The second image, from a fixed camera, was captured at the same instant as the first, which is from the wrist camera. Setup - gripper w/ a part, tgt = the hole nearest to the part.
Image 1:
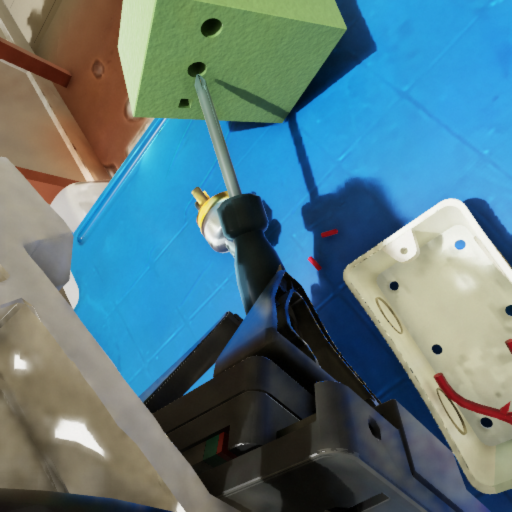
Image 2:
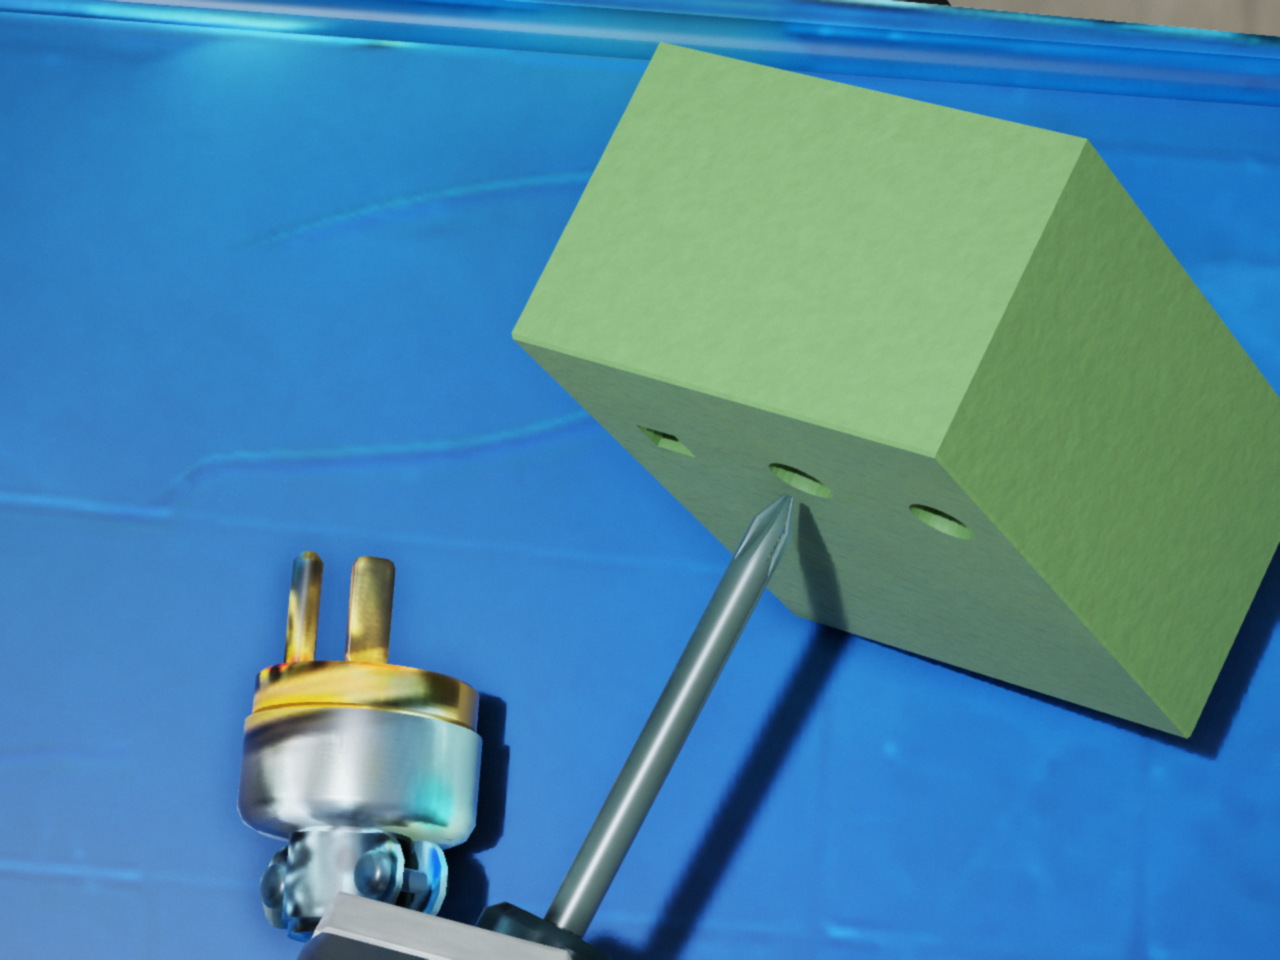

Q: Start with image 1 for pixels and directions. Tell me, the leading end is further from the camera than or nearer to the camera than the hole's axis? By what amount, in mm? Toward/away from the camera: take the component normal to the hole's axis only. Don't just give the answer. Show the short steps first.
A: Image 1: leading end at [197, 74], hole at [197, 69]
Image 2: leading end at [789, 495], hole at [800, 480]
Let g be the gap along the axis, d the offset away from image 1's camera, and s the offset to the right in image 1
s ≈ -0.5 mm
In image 1 it looks 2.1 mm out along the axis: 0.74 g + 0.67 d = 2.1
In image 2 it looks 2.6 mm out along the axis: 0.97 g + 0.22 d + 0.12 s = 2.6
Solving: g = 2.7 mm, d = 0.1 mm
So: Further, 0.1 mm
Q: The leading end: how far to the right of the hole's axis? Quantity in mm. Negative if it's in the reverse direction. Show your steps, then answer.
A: Leading end at [197, 74], hole at [197, 69]
Gap along the axis ≈ 2.7 mm
Pushed straight in, it lands at [196, 70]
Its miss has a component of 1.1 px to the left
Scale that way ≈ 2.01 px/mm
Offset = 1.1 / 2.01 = 0.5 mm
So: -0.5
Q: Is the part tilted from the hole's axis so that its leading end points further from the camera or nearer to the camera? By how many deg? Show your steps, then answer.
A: Leading end at [197, 74]
50 mm back along its center line: [226, 165]
If it were straight, that would be at [222, 161]
The difference has a component of 5.4 px further from the camera
At about 1.1 px/mm, that's 5.4 / 1.1 = 4.9 mm
Its back end leans asin(4.9 / 50) = 6° that way, so its leading end points nearer to the camera
So: Nearer, 6°
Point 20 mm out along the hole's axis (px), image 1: [206, 102]
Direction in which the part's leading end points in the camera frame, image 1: [-0.30, -0.94, 0.18]
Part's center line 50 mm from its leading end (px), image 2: [625, 810]
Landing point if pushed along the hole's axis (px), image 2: [797, 478]
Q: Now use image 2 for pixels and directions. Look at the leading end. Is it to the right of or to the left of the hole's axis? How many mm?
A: Left, 0.6 mm
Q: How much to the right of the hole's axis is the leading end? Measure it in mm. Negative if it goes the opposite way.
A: -0.6
